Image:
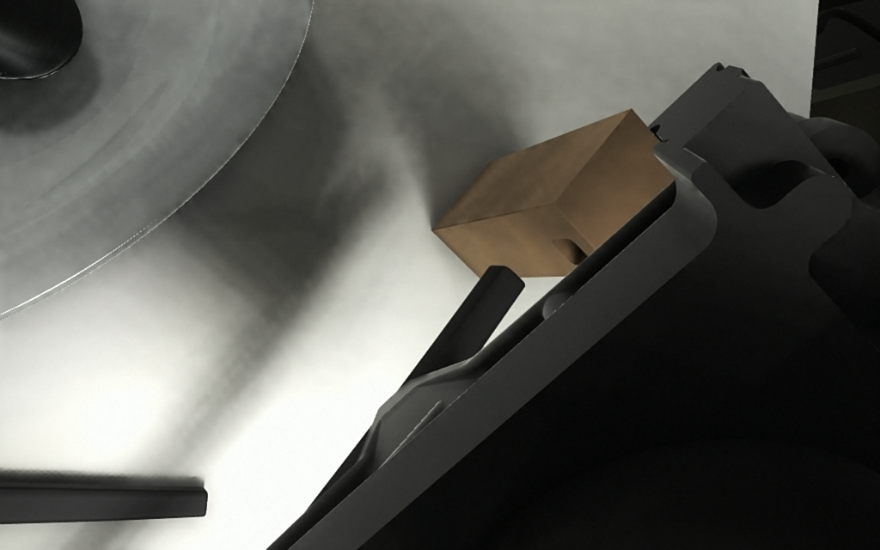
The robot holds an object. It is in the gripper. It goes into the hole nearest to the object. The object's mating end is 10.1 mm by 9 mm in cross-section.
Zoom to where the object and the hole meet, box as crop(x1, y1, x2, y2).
crop(340, 140, 590, 390)
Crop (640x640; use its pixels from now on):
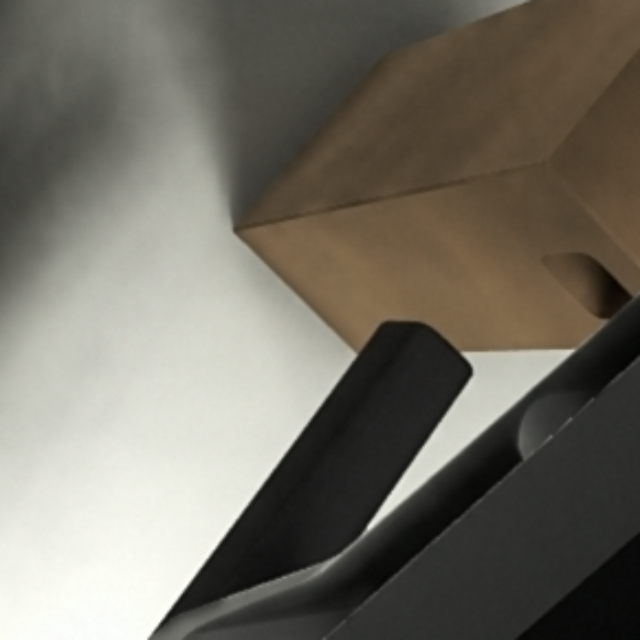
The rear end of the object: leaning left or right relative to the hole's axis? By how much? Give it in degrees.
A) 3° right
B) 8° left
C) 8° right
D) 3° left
A
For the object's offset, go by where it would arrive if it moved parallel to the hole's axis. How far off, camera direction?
2 mm too far from the camera.
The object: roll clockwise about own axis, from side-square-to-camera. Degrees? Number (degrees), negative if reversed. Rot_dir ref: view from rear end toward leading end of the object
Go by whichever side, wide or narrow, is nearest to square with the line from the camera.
26
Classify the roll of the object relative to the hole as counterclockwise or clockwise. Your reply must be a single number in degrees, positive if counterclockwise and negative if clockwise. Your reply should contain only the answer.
-6
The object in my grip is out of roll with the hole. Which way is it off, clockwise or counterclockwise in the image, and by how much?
Clockwise, by 6°.
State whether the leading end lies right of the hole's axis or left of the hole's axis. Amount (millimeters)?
Left, 10 mm
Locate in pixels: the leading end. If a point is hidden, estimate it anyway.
[430, 343]
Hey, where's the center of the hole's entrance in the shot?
[592, 286]
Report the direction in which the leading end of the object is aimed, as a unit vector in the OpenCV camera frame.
[0.58, -0.77, 0.26]
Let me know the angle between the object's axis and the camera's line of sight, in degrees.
72°
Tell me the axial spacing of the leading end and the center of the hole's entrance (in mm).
16 mm
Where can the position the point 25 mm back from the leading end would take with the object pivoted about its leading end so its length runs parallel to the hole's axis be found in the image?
[283, 524]
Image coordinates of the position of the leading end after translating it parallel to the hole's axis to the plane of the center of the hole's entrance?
[518, 235]
